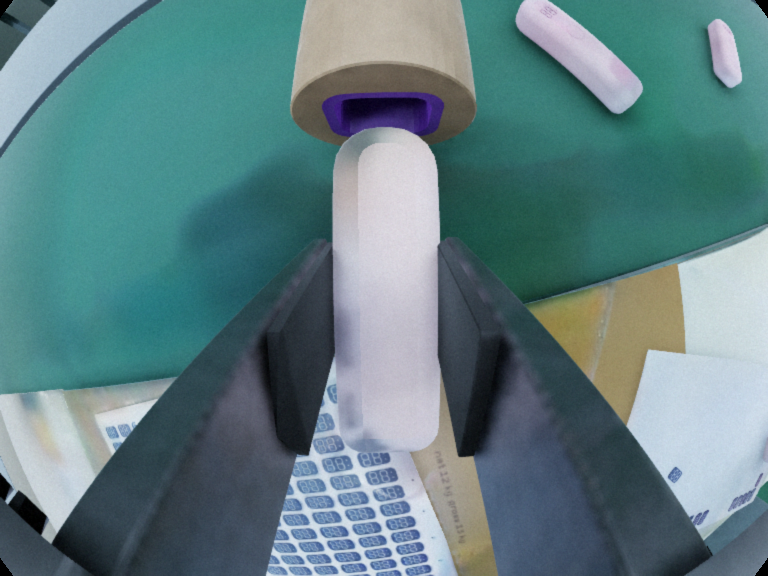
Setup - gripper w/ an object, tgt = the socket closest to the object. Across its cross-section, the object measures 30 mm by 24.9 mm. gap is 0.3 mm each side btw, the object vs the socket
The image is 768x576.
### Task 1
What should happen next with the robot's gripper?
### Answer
Roll the object 4 deg anticlockwise, as seen from its tail end. Shift the object 2.8 mm away from the viewer. Then push it straight in.
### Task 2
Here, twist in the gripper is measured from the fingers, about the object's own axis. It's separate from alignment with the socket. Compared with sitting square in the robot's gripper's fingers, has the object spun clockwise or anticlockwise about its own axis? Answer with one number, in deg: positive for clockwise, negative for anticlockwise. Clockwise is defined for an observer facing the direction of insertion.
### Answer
4
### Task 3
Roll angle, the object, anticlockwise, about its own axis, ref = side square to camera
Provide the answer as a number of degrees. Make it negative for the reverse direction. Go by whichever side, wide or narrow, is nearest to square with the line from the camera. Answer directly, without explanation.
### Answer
-3
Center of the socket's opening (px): [383, 117]
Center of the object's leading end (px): [384, 137]
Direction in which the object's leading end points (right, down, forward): [-0.01, -1.00, -0.03]
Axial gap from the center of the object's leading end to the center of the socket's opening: 9.0 mm
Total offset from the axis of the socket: 2.8 mm
